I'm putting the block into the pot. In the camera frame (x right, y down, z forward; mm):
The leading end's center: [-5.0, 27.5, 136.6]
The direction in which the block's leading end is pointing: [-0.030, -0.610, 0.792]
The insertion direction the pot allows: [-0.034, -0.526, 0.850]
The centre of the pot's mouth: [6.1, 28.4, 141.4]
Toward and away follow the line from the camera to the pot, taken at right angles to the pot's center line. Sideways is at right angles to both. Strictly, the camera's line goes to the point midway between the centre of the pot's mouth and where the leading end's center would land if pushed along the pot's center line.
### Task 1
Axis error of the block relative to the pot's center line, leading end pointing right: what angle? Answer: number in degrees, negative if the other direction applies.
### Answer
0
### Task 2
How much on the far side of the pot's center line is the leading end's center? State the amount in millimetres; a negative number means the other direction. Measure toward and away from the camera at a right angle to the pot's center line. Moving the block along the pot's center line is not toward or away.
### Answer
-3.8
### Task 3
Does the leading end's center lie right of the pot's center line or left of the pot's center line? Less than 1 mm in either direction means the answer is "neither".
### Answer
Left
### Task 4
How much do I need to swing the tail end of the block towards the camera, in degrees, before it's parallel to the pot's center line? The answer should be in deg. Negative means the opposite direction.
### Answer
6
